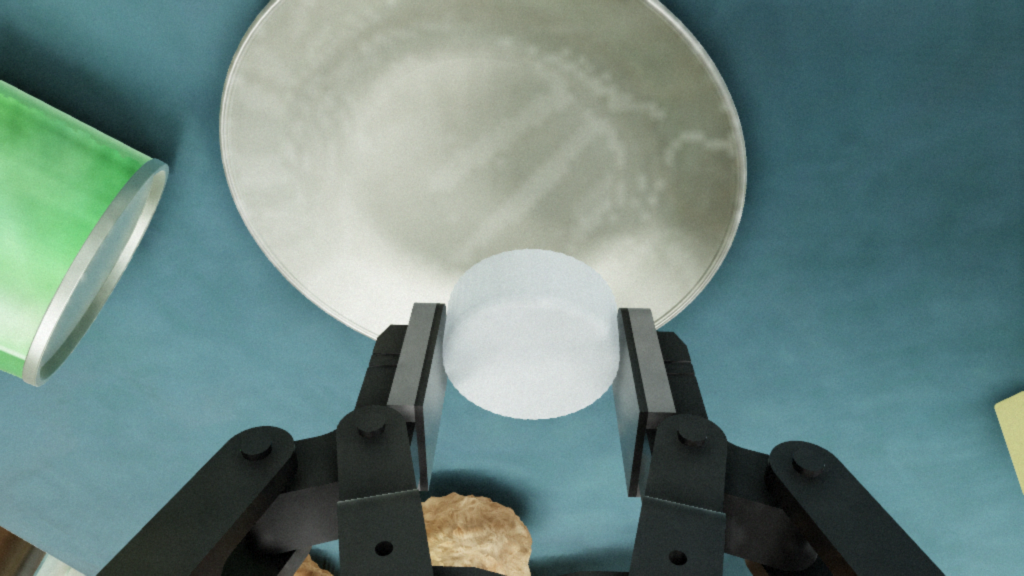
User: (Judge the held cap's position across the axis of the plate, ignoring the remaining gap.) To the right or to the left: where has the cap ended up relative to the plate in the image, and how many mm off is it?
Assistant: To the right, 18.0 mm

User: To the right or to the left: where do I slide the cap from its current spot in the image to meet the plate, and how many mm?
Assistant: To the left, 18.0 mm

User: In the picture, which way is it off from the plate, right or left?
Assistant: right

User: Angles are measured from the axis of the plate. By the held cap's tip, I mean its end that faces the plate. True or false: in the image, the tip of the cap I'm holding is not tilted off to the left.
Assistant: False

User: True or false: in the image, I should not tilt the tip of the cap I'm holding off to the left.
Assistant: True

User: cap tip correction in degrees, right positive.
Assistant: 3

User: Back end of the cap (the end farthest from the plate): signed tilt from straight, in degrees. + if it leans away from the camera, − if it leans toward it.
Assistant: -3°

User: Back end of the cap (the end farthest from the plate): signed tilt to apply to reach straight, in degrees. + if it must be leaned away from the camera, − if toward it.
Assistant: 3°

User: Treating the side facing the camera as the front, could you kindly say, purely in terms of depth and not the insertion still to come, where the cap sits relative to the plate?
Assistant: Behind it
